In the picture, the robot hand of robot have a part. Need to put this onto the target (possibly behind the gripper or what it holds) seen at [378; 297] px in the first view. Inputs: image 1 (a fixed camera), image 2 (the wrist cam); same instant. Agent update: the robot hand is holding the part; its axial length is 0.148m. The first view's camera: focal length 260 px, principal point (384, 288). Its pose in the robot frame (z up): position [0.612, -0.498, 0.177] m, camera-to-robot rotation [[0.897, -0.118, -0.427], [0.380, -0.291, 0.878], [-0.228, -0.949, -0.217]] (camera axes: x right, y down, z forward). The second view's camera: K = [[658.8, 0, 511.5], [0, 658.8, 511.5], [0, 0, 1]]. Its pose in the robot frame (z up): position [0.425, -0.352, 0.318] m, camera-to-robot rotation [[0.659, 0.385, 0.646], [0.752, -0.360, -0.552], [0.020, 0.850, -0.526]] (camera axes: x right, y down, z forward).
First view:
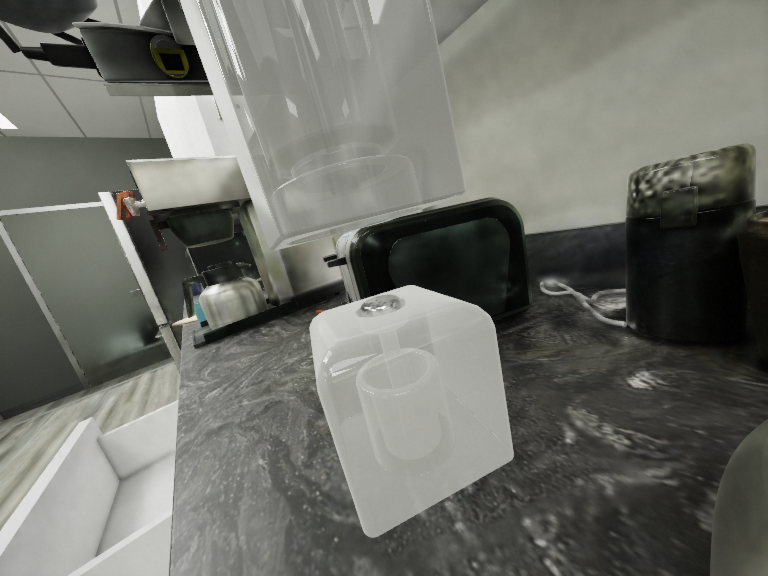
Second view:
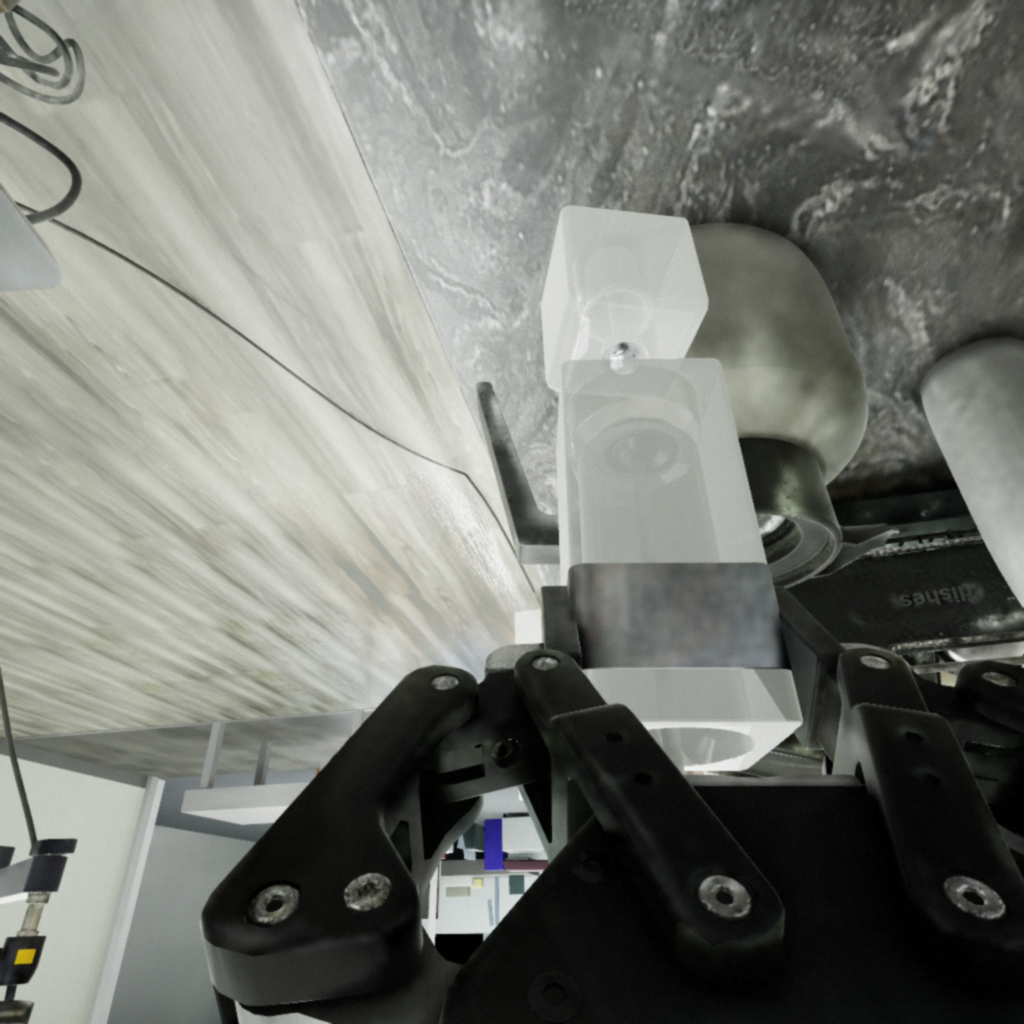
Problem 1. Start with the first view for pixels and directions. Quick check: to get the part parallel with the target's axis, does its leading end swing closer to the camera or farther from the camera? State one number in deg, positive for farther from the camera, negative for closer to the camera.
1
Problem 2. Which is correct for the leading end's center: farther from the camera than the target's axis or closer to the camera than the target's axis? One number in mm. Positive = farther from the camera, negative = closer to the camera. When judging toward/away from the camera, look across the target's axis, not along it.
2
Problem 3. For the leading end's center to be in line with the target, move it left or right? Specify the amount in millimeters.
2 mm right
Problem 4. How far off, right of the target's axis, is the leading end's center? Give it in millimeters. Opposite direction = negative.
-2
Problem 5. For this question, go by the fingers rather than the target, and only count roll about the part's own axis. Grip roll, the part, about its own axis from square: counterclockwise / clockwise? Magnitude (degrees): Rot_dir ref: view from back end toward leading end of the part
0 degrees
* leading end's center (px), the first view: (355, 226)
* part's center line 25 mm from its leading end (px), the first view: (330, 136)
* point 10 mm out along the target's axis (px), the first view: (371, 266)
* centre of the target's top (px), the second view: (625, 365)
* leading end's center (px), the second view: (631, 411)
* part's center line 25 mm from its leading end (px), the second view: (638, 474)
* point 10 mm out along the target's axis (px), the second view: (628, 387)
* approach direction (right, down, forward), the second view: [-0.02, -0.85, 0.53]
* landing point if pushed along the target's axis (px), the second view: (623, 361)
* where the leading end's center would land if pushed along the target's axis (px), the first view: (373, 297)
